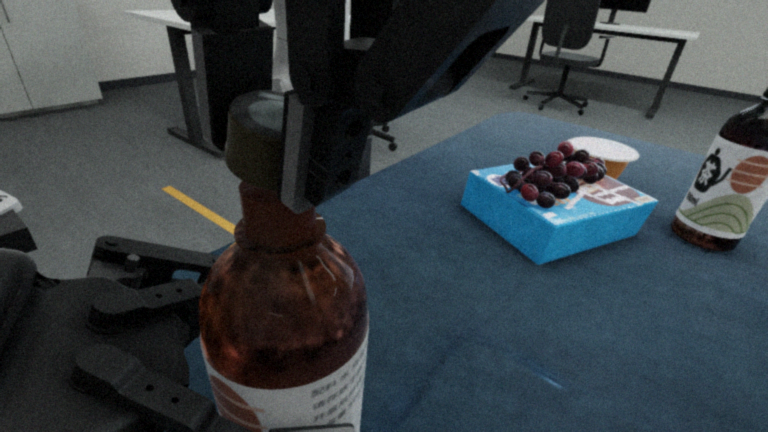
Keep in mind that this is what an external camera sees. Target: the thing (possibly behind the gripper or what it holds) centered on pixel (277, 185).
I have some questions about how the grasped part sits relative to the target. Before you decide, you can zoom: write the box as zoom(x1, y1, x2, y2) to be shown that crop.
zoom(200, 80, 360, 240)
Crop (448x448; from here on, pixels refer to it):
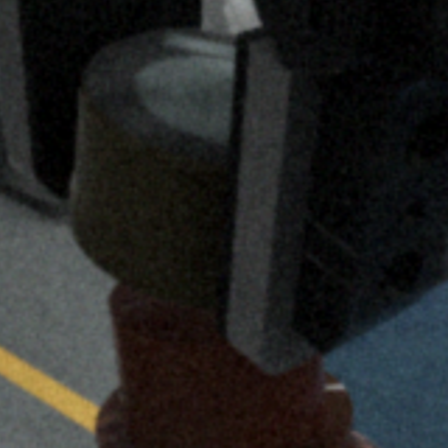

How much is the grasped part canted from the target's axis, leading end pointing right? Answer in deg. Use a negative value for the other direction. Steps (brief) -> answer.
Leading end at (211,227)
10 mm back along its center line: (219,153)
If it were straight, that would be at (204,145)
The difference has a component of 14.6 px right
At about 9.28 px/mm, that's 14.6 / 9.28 = 1.6 mm
Its back end leans asin(1.6 / 10) = 9° that way, so its leading end points left
Answer: -9

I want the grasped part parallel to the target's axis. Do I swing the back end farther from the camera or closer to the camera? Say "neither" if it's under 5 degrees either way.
Farther

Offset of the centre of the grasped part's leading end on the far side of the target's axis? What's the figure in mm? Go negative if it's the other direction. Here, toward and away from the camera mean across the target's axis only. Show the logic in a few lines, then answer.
Leading end at (211,227), target at (217,294)
Gap along the axis ≈ 8.5 mm
Pushed straight on, it lands at (216,293)
Its miss has a component of 1.3 px farther from the camera
Scale that way ≈ 3.75 px/mm
Offset = 1.3 / 3.75 = 0.3 mm
Answer: 0.3
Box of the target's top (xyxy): [108, 250, 322, 345]
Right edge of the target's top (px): (323,288)
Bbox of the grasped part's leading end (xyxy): [68, 156, 342, 311]
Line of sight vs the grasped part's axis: 55 degrees
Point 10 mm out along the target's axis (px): (211,217)
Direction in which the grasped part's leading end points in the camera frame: [-0.27, 0.73, 0.62]
